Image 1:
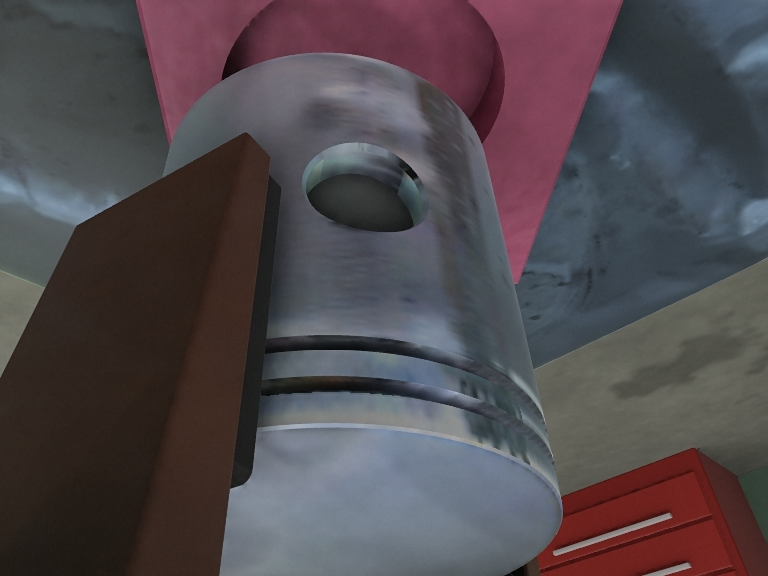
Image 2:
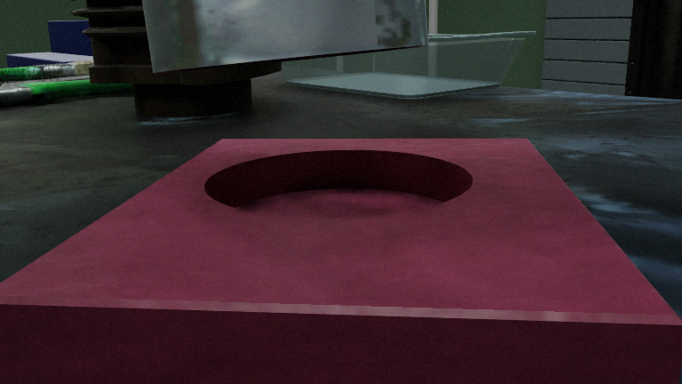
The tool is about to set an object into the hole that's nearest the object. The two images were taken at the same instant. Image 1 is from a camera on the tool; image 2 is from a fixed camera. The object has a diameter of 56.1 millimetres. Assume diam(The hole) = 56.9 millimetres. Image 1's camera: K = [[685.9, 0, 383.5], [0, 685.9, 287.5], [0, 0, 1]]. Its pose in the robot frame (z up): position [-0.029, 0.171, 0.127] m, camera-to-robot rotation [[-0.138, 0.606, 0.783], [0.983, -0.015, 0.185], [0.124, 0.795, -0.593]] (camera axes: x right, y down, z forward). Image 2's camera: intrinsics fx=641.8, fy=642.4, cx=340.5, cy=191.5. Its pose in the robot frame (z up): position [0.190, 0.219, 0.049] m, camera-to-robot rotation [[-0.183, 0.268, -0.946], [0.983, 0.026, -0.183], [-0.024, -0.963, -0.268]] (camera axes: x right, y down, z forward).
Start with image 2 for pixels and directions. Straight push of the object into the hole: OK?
Not yet. Swing the object's tail end 4° right and 4° closer to the camera, pivoting on its leading end. Move the object 8.9 mm right and 1.6 mm closer to the camera. Then guide it straight in.
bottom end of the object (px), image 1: [330, 196]
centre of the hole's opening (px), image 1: [365, 106]
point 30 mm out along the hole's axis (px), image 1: [383, 215]
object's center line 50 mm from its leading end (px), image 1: [328, 453]
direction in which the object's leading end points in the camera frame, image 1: [-0.05, -0.76, 0.65]
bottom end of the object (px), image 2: [292, 59]
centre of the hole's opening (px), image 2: [338, 177]
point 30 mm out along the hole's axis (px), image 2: [334, 34]
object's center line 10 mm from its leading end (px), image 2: [286, 9]
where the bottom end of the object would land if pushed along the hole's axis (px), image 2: [297, 176]
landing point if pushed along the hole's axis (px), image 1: [320, 106]
